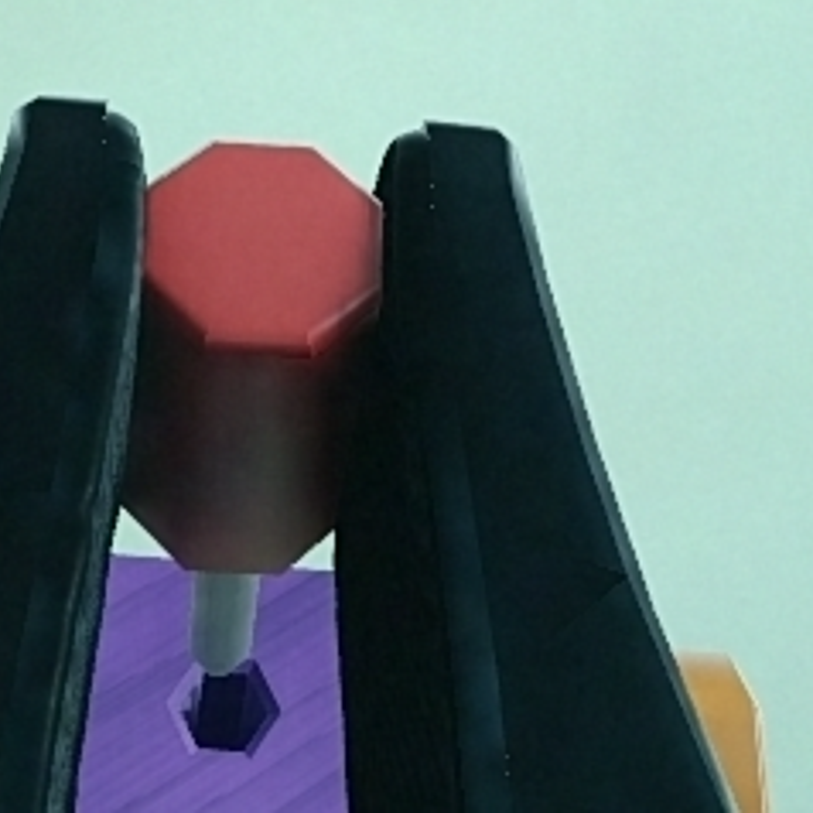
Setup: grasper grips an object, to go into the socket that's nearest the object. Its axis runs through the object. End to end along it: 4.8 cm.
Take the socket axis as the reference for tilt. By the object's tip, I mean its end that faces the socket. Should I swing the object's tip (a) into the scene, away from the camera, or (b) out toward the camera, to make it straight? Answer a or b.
a
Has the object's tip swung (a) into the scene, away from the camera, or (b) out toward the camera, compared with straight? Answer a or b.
b
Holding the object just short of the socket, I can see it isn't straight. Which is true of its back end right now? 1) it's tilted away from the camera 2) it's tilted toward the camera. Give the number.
1
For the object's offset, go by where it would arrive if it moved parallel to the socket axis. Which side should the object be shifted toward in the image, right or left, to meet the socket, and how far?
Right, 0.9 mm
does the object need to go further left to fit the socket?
no
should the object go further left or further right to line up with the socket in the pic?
further right
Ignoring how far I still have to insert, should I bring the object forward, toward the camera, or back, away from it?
I should bring it back.
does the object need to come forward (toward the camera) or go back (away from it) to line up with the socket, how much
back, 1.8 mm
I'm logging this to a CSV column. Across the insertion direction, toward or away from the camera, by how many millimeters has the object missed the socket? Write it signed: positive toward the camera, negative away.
1.8
